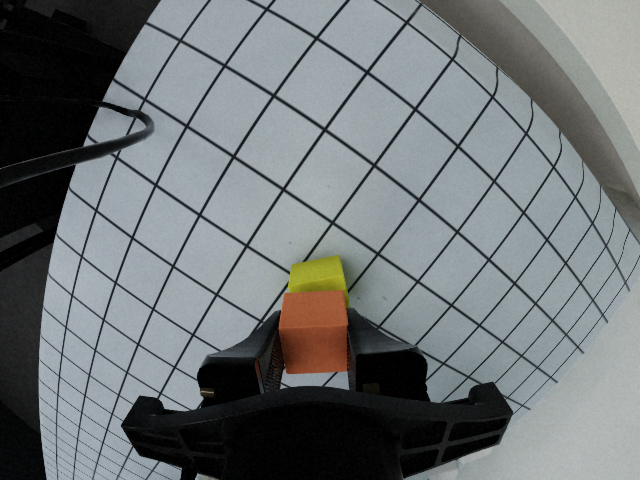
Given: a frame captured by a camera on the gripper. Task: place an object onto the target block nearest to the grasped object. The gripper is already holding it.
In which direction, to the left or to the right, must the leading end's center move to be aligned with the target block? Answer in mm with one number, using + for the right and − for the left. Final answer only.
3.9
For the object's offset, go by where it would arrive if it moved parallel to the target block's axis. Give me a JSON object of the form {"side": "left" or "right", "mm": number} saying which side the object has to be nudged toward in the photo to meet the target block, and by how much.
{"side": "right", "mm": 3.9}
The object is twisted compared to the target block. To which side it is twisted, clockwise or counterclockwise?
Clockwise
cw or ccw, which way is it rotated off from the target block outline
cw
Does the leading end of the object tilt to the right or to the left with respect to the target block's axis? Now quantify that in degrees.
0 deg
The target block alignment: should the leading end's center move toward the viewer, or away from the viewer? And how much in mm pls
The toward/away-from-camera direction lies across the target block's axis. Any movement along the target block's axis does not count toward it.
Toward, 3.5 mm
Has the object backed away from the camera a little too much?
Yes
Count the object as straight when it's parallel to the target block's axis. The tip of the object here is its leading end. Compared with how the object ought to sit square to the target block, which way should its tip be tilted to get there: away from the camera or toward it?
Away from the camera
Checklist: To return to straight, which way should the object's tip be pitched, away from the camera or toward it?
The tip should be pitched 5° away from the camera.
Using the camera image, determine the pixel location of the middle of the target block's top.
(321, 305)
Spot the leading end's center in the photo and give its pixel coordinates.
(315, 314)
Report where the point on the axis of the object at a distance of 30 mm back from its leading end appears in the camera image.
(315, 347)
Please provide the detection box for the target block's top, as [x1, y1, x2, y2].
[287, 274, 353, 333]
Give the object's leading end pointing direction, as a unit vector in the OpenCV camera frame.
[-0.01, -0.39, 0.92]
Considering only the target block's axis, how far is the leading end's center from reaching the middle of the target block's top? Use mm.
4.5 mm
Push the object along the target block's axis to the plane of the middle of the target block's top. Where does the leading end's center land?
(315, 310)
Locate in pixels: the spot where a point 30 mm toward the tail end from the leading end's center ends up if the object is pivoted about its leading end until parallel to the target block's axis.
(315, 344)
